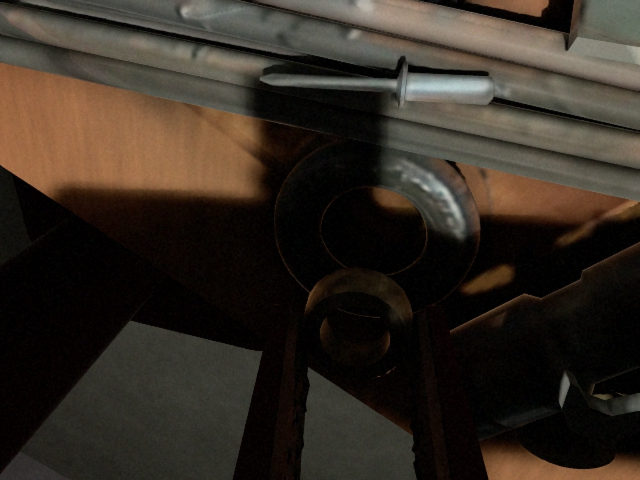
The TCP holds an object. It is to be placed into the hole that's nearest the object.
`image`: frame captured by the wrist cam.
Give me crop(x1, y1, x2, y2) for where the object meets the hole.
crop(230, 130, 570, 470)
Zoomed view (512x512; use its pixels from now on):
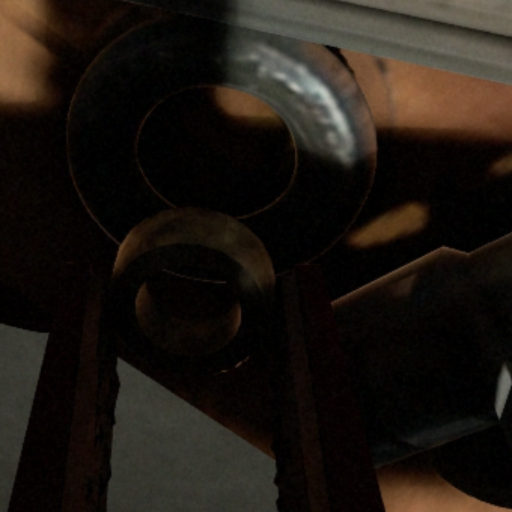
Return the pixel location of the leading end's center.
x=193, y=279
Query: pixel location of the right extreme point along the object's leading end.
x=273, y=297
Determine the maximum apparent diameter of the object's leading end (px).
162
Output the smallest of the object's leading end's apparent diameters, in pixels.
139
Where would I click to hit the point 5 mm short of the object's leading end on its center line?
x=189, y=298
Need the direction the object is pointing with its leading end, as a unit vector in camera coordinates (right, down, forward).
[0.17, -0.36, 0.92]
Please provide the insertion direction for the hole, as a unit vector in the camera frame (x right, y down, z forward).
[0.20, -0.50, 0.84]
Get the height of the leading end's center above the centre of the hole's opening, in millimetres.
20.4
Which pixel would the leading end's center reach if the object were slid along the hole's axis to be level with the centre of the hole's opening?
x=209, y=201
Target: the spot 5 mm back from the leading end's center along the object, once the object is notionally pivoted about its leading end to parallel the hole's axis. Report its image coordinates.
x=188, y=303
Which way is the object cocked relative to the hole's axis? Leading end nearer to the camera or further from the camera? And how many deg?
10° further
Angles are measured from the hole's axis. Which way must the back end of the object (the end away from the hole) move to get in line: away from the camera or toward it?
Away from the camera
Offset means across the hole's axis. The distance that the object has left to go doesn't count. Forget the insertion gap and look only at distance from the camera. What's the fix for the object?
Move it toward the camera.
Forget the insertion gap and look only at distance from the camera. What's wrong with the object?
Too far from the camera.
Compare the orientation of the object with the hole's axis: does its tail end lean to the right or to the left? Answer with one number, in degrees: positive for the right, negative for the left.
1
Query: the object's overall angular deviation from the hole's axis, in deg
10
